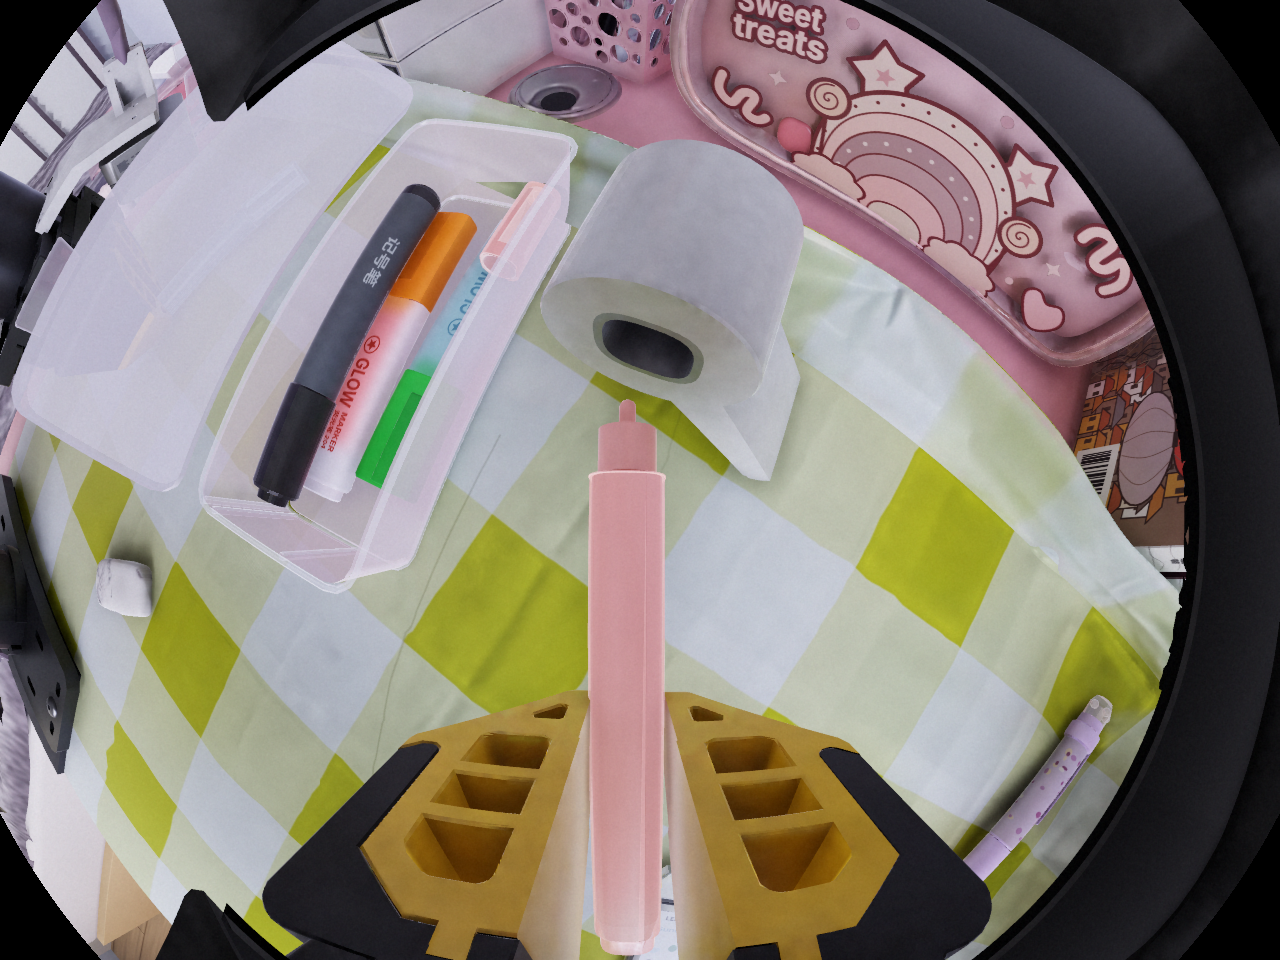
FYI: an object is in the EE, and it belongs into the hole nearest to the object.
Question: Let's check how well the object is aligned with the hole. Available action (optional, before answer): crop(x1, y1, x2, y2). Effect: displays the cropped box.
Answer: crop(330, 210, 840, 720)
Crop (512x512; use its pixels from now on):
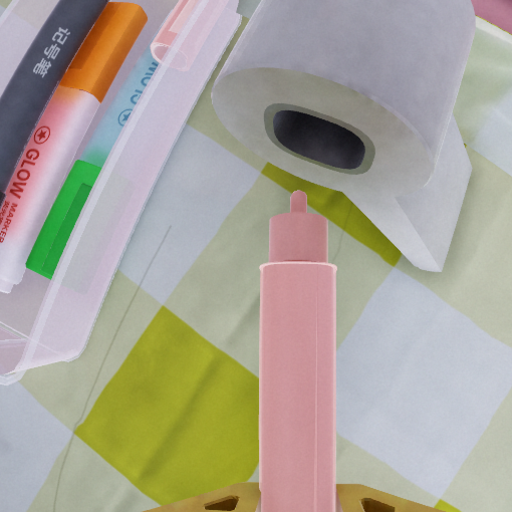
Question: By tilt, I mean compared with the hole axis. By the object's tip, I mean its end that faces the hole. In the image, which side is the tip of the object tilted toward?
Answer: Left
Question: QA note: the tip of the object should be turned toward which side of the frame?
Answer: Right
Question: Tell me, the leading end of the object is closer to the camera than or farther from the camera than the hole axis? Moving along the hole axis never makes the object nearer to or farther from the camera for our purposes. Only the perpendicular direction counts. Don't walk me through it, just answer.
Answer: farther
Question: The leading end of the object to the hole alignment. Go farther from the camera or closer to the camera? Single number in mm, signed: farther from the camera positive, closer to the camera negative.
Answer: -0.9
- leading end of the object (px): (298, 190)
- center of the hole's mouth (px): (318, 141)
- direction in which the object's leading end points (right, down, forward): [0.00, -0.98, 0.20]
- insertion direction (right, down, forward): [0.35, -0.92, 0.19]
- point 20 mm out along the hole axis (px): (281, 229)
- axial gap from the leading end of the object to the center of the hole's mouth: 11.2 mm
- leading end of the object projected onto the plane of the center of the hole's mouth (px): (318, 143)
